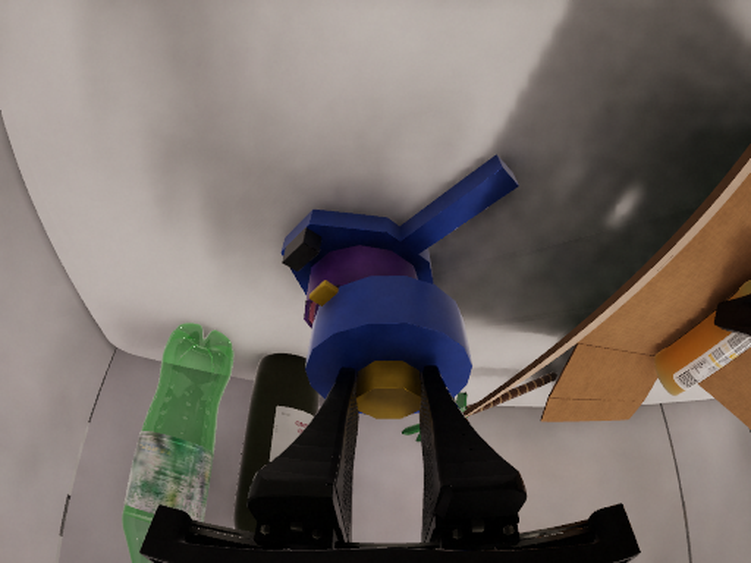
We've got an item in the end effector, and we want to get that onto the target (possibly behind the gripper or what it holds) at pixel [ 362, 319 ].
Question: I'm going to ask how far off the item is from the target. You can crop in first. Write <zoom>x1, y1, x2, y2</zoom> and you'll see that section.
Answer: <zoom>270, 200, 610, 540</zoom>
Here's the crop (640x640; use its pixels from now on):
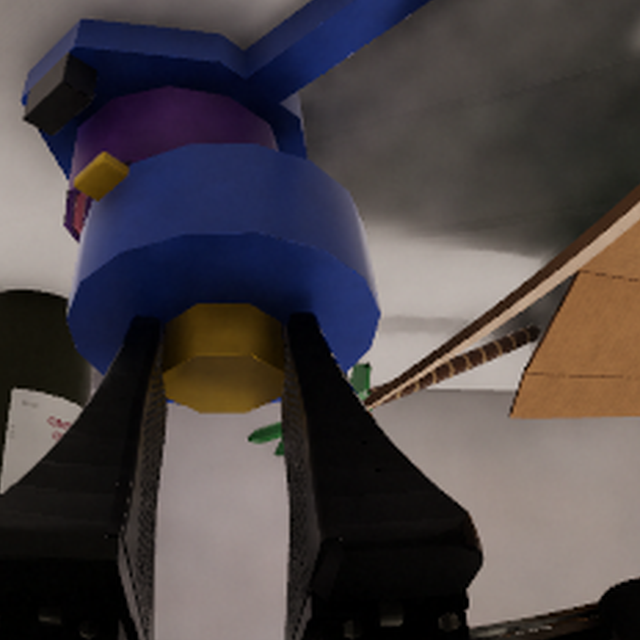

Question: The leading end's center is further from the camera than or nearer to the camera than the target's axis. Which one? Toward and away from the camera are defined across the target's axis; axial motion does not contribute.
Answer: nearer

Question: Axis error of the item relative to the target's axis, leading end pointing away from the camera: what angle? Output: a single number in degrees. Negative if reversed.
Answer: 9

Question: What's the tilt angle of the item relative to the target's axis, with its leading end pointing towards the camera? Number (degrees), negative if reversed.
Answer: -9
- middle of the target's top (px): x=173, y=226
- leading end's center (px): x=223, y=249
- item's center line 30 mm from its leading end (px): x=223, y=350
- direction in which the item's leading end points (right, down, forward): [0.02, -0.66, 0.75]
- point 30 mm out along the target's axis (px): x=169, y=323
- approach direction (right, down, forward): [0.02, -0.77, 0.64]

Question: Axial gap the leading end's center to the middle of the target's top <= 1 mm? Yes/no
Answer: no
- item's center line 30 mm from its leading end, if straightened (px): x=223, y=359
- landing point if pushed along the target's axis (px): x=223, y=200
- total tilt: 9°
